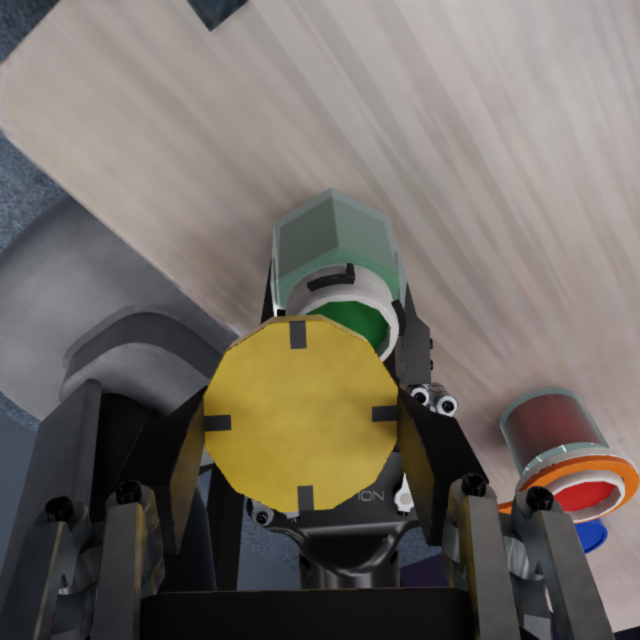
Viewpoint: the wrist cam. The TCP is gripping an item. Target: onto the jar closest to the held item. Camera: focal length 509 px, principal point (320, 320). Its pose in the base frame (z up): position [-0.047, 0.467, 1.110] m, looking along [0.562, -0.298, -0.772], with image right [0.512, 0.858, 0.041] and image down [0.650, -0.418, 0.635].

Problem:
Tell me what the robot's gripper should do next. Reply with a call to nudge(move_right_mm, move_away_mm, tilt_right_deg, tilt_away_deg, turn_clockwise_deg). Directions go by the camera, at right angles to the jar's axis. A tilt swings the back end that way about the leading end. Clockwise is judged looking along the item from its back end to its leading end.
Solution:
nudge(16.9, 1.2, -3, 33, 0)
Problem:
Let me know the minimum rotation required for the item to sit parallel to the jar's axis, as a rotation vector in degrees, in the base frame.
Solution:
[18, 28, 0]
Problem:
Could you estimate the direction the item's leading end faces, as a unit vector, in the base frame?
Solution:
[0.46, -0.29, -0.84]
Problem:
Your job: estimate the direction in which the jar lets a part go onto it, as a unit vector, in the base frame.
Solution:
[0.00, 0.00, -1.00]
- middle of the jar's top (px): (342, 339)
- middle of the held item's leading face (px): (301, 402)
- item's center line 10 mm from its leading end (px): (301, 410)
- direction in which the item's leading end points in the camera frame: [-0.05, -0.11, 0.99]
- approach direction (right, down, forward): [-0.04, -0.63, 0.77]
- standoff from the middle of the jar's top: 32.9 mm
